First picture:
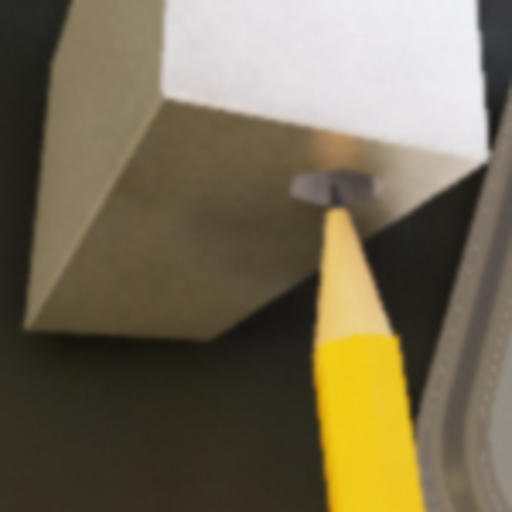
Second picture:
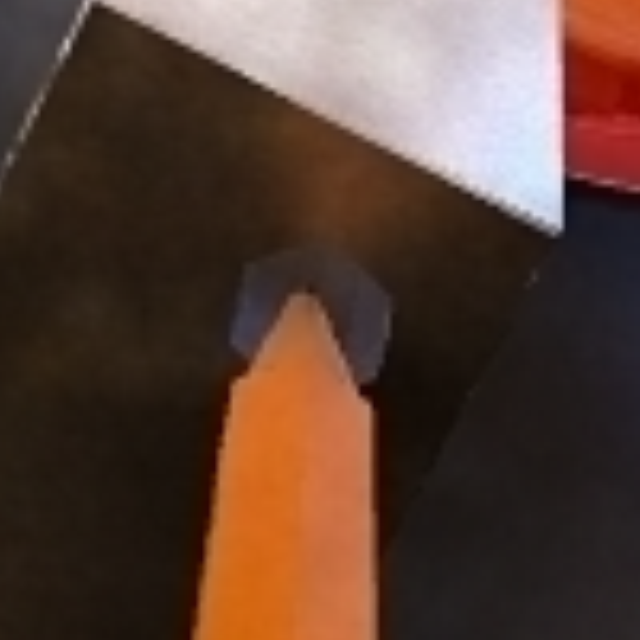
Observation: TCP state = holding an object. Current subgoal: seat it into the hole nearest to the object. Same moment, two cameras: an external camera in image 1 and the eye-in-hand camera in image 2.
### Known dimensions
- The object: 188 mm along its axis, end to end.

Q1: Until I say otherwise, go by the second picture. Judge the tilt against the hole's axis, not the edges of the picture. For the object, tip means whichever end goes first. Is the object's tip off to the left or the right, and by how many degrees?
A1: The left, 4.8°
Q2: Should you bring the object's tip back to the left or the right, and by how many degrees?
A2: The right, 4.8°
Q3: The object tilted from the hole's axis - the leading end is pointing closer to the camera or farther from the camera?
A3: Farther
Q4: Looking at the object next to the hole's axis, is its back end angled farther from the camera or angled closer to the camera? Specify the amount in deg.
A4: 4.5° closer
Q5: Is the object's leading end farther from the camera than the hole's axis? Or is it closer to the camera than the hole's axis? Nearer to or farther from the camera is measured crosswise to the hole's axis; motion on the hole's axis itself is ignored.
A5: Closer
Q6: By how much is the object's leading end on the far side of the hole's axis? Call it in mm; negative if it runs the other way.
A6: -2
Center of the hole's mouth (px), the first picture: x=336, y=188
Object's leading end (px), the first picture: x=333, y=185
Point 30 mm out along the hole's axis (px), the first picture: x=343, y=506
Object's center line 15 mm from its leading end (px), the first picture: x=353, y=335
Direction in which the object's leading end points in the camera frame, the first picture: [-0.16, -0.92, 0.36]
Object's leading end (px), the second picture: x=305, y=285
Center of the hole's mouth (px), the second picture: x=311, y=321
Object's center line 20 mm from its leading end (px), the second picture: x=292, y=476
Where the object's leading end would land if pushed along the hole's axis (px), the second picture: x=306, y=279
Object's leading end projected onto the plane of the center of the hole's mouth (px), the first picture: x=333, y=178
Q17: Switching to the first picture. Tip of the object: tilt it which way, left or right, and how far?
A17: 5.7° to the right
